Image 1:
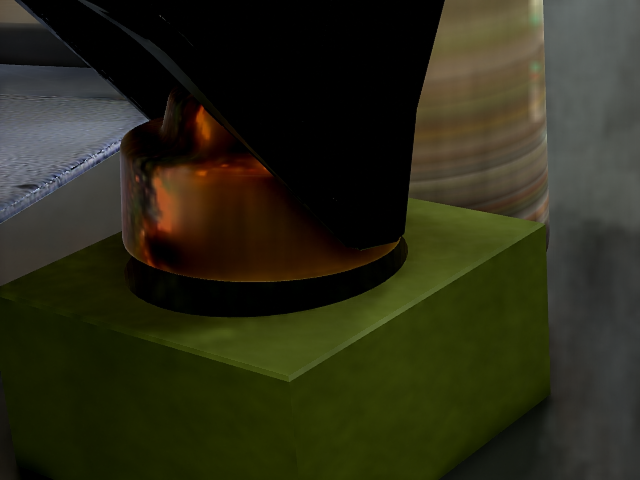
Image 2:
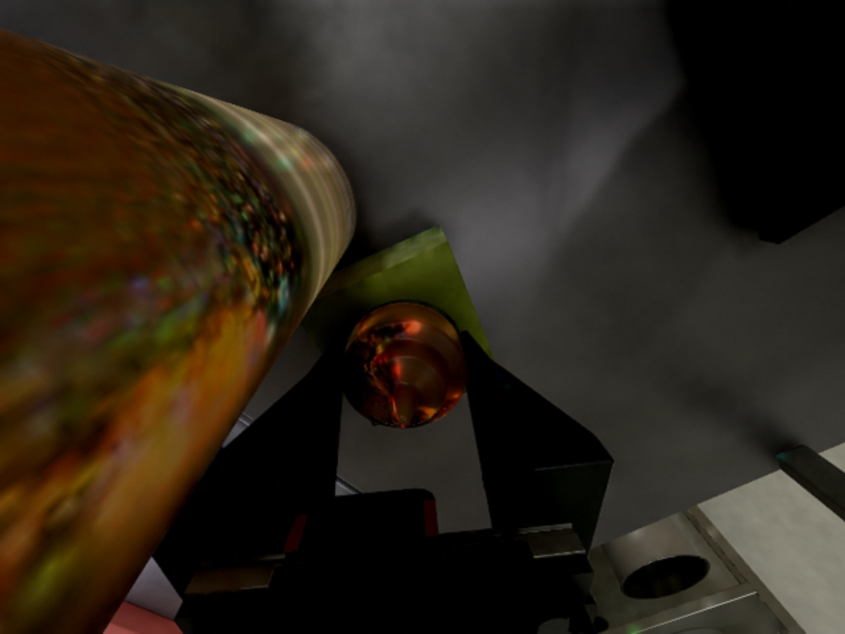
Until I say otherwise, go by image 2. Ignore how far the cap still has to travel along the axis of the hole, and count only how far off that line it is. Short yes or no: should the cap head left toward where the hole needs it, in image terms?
No

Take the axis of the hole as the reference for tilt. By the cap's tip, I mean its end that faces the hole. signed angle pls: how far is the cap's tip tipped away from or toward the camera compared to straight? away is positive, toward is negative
+5°
